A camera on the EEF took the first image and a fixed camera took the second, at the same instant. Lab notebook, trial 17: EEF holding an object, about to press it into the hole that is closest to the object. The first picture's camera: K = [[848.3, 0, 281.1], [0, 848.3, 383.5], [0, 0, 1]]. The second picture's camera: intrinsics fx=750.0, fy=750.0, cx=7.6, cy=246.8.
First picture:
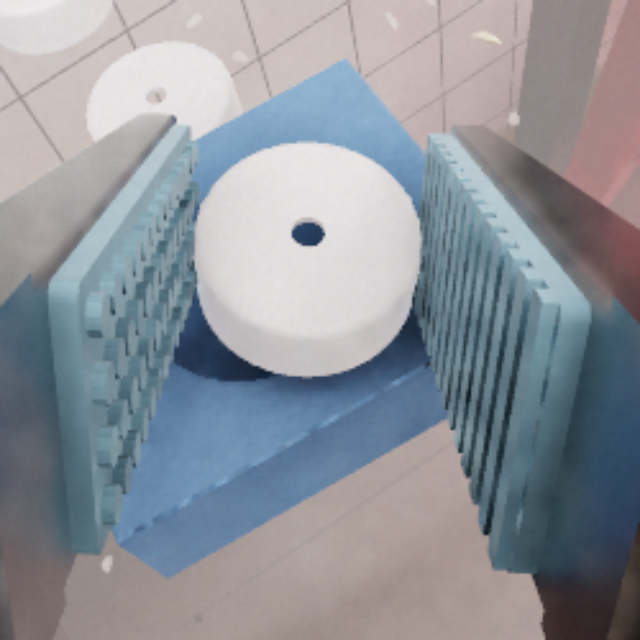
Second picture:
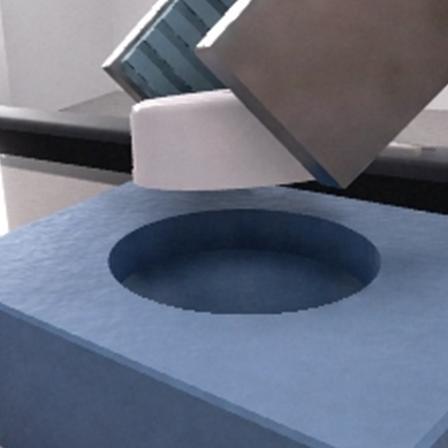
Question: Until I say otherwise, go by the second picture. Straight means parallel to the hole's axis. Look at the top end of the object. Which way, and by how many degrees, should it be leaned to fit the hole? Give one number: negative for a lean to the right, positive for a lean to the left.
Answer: -2.8°
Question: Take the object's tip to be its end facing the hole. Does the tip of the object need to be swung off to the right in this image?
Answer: No.
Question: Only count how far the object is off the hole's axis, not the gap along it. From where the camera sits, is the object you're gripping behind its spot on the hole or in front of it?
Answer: Behind
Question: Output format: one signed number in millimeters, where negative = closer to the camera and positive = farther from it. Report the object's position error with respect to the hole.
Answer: 11.5
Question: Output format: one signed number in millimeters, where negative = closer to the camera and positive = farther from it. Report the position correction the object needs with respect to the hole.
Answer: -11.5
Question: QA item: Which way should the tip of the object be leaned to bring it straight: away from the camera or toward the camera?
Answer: The tip should be leaned 10.0° away from the camera.
